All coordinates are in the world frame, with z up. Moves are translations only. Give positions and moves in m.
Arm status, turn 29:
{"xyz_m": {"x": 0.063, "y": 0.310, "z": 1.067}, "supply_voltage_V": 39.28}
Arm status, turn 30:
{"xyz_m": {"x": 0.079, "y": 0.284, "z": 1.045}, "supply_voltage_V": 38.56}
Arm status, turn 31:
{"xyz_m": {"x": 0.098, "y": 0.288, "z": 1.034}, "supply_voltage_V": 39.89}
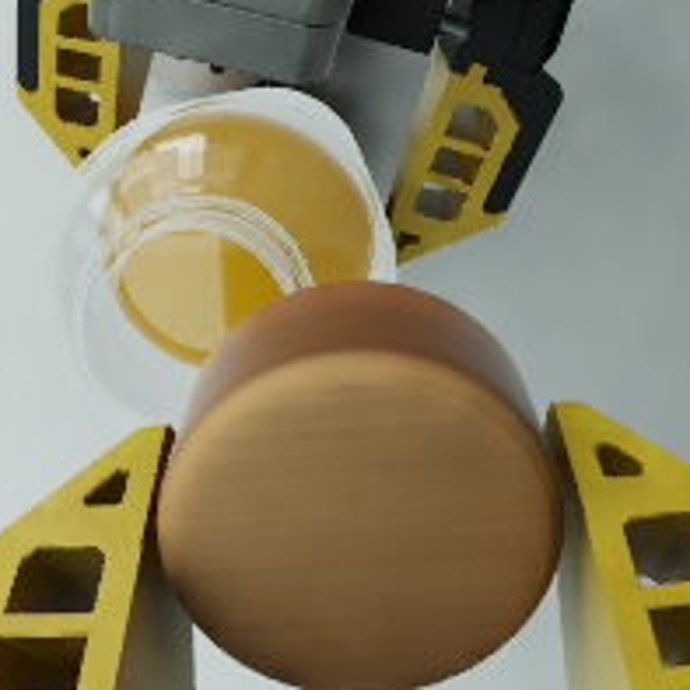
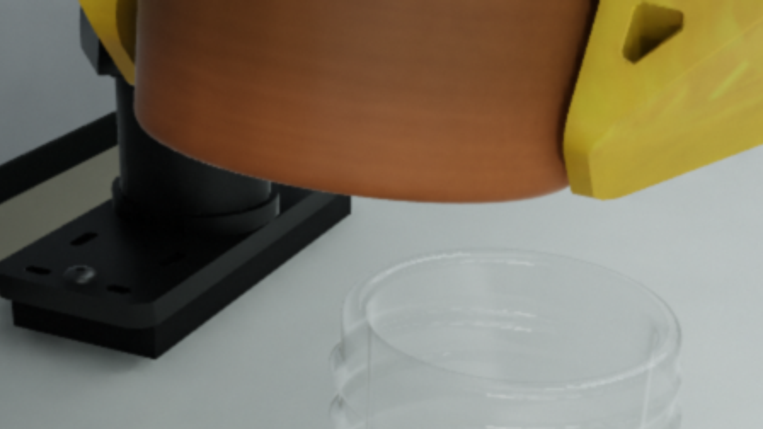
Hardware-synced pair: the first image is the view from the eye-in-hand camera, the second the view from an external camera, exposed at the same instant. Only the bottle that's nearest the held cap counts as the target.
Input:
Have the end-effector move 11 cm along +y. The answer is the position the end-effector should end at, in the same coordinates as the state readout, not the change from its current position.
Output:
{"x": 0.098, "y": 0.398, "z": 1.034}
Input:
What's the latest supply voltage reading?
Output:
39.89 V
